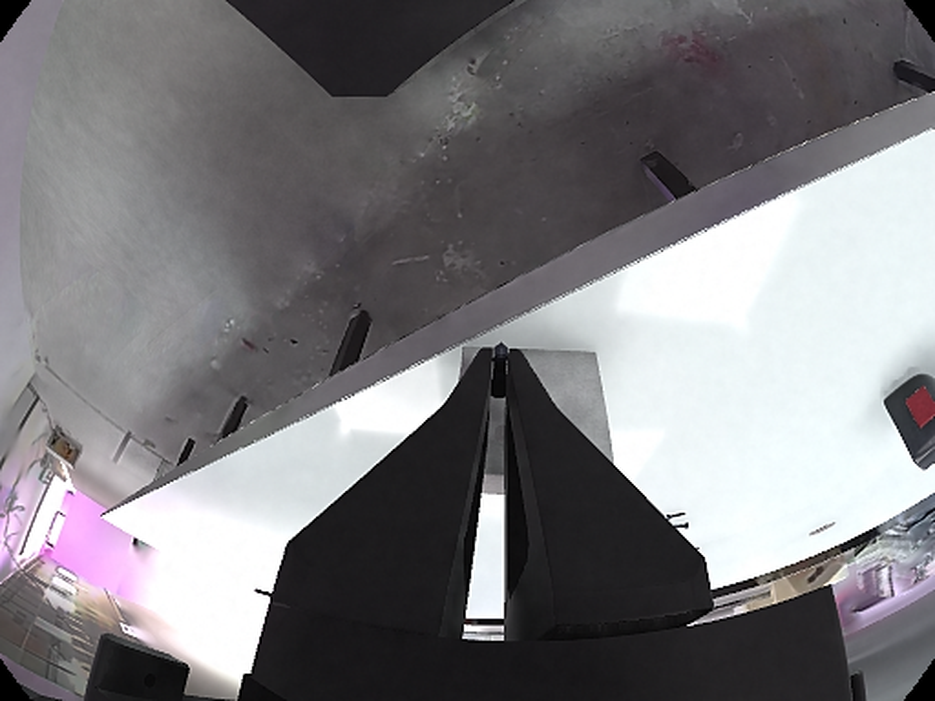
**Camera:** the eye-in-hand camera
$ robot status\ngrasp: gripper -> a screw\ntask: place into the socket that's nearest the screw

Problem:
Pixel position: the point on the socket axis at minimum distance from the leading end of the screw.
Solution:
(510, 381)

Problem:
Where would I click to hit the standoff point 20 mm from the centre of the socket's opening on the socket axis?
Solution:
(509, 400)

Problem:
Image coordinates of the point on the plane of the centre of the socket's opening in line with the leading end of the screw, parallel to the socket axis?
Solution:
(494, 440)

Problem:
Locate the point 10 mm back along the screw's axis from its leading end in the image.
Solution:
(500, 365)

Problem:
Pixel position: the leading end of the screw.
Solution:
(498, 388)

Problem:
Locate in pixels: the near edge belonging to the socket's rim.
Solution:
(504, 444)

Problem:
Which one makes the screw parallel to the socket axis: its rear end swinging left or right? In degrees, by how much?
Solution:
0°

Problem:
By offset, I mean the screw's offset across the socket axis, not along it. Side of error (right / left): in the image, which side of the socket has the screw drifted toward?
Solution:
Left

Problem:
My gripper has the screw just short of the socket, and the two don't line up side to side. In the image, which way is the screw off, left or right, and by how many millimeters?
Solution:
Left, 3 mm

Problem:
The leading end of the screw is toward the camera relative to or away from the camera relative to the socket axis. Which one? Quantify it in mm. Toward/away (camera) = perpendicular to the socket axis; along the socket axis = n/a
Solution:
Toward, 3 mm

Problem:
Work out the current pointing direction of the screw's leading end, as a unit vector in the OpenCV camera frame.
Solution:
[0.02, 0.68, 0.74]

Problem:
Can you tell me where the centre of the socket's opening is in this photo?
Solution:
(505, 434)
